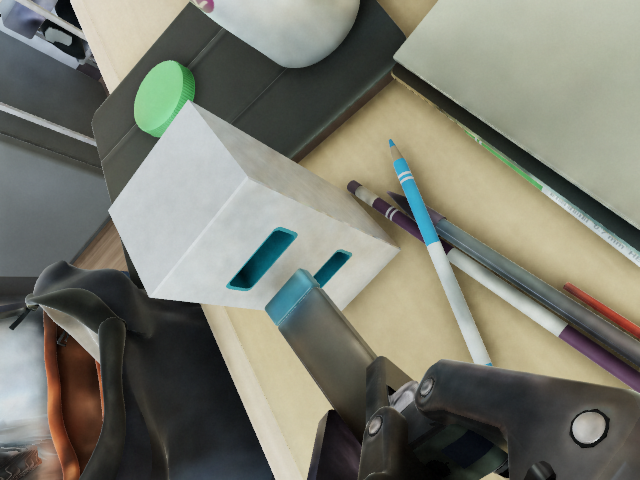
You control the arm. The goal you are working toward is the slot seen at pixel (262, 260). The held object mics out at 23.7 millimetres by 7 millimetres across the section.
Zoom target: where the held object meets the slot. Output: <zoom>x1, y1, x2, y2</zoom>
<zoom>140, 200, 370, 430</zoom>
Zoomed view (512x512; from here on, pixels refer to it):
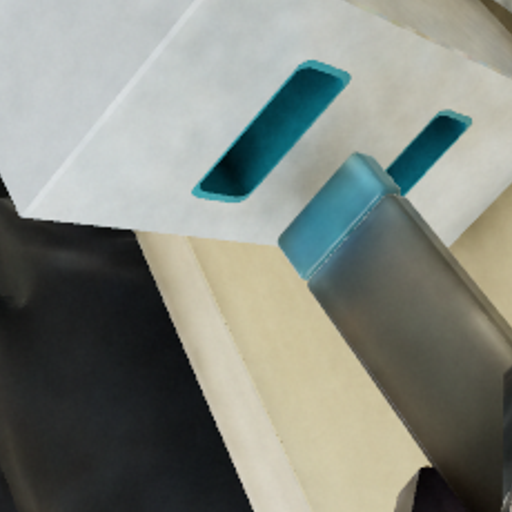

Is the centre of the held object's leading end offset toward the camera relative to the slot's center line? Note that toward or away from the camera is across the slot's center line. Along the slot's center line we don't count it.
no

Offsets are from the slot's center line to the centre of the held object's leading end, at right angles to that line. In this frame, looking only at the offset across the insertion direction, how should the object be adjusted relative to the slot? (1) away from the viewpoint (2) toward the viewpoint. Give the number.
2

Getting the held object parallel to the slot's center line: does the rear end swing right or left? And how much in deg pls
1.9 degrees left

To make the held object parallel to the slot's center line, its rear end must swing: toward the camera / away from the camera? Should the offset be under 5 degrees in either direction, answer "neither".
neither

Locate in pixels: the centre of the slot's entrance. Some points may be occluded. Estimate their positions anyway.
(272, 135)

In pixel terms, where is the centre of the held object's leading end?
(322, 196)

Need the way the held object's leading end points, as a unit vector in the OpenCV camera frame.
[-0.57, -0.65, 0.50]

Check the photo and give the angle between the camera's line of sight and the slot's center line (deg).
56.7

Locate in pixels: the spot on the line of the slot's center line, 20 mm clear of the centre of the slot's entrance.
(330, 220)

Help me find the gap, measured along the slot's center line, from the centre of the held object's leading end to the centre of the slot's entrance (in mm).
6.1

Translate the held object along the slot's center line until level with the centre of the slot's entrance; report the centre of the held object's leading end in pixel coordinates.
(305, 172)

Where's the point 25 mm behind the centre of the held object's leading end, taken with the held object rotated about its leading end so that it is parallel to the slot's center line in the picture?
(395, 302)
